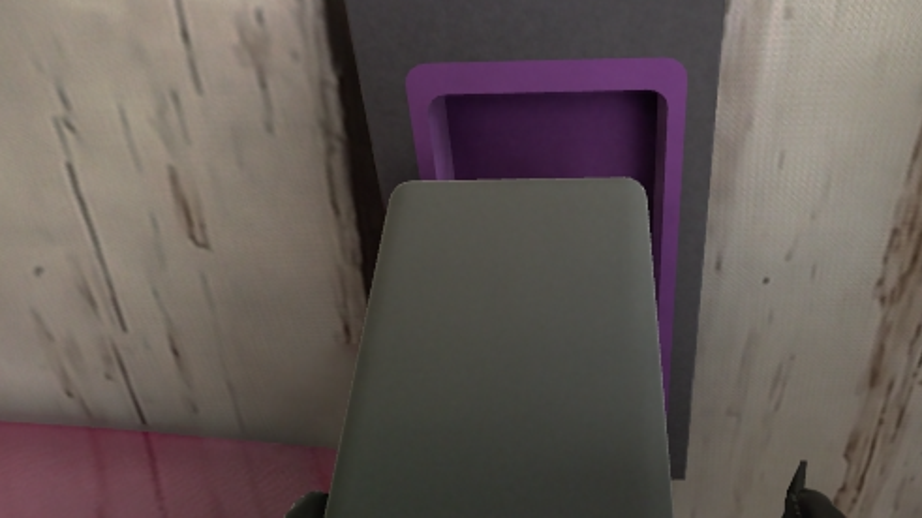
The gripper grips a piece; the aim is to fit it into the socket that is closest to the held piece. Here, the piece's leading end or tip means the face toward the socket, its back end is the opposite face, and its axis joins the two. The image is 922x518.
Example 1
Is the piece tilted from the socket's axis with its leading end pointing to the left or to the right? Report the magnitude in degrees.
1.1 deg left
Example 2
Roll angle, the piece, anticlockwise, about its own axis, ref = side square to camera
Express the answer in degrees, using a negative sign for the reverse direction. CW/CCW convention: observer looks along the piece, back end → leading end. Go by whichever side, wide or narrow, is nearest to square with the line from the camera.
4.8
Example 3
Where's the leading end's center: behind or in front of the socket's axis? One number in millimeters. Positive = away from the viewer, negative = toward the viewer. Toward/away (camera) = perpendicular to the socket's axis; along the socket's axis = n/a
-1.7
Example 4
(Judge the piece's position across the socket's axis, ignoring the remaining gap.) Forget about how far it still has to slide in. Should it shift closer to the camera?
No
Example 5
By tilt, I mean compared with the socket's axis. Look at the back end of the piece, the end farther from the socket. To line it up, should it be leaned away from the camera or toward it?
Toward it
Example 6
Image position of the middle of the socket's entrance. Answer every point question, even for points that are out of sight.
(555, 274)
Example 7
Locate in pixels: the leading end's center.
(533, 308)
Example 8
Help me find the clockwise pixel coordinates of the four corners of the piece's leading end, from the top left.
(392, 174), (643, 170), (627, 399), (460, 401)
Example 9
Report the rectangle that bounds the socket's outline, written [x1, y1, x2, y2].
[424, 89, 668, 412]
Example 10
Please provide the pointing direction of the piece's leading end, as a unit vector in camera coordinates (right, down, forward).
[0.00, -0.75, 0.66]
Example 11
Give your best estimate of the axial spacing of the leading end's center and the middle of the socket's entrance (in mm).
11.6
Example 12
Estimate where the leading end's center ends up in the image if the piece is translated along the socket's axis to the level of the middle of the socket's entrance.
(536, 266)
